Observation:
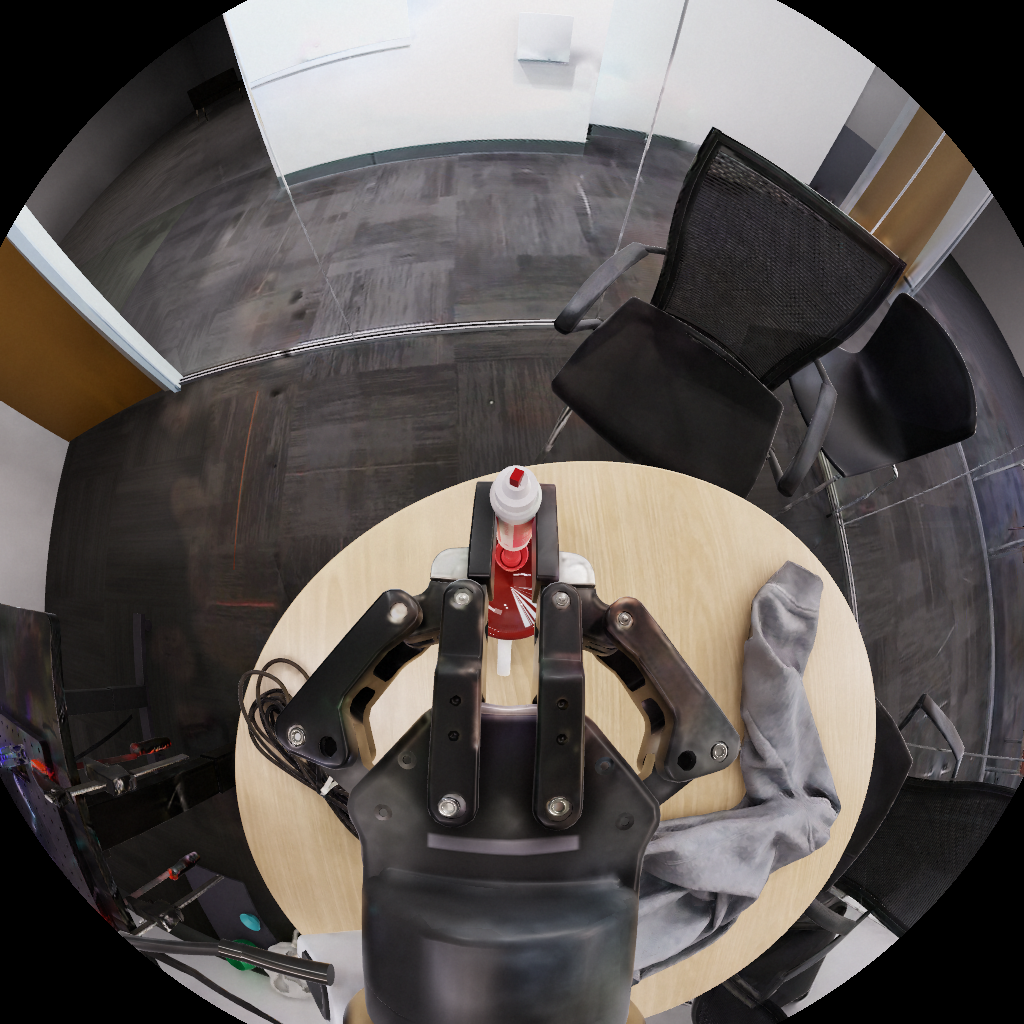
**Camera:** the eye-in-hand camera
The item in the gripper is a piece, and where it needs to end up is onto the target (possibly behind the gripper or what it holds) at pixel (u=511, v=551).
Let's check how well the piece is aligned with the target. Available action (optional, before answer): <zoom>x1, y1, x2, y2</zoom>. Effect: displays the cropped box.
<zoom>450, 490, 550, 590</zoom>
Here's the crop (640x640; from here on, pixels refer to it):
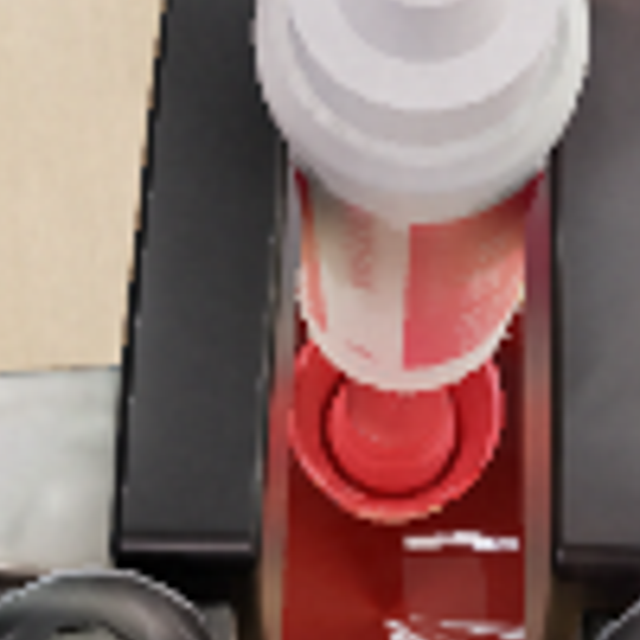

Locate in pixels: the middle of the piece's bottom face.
x=406, y=286

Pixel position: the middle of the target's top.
x=395, y=396

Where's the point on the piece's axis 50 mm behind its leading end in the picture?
x=412, y=176

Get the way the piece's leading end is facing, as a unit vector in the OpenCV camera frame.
[0.00, 0.20, 0.98]

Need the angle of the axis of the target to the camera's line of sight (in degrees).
10 degrees

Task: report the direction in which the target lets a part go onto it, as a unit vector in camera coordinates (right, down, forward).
[-0.02, 0.27, 0.96]

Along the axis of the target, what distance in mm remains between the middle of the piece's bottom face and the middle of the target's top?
Hard to tell when looking along the axis: about 0 to 14 mm. A side view would help.

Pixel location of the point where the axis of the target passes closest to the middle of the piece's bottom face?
x=396, y=392

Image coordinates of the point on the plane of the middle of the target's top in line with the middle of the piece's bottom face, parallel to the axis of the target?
x=406, y=291

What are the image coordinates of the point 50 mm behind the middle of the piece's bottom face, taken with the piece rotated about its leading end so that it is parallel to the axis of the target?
x=425, y=121

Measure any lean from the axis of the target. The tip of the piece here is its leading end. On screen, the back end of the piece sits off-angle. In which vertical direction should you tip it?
Up

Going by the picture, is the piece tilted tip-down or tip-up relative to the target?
tip-up

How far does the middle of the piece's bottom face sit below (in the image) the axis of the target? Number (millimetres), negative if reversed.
-9

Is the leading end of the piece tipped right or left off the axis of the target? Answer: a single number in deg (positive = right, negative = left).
1

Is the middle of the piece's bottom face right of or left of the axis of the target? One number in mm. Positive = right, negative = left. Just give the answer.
1

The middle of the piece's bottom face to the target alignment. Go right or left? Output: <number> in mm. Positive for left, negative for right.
1

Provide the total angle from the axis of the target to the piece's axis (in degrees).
4 degrees
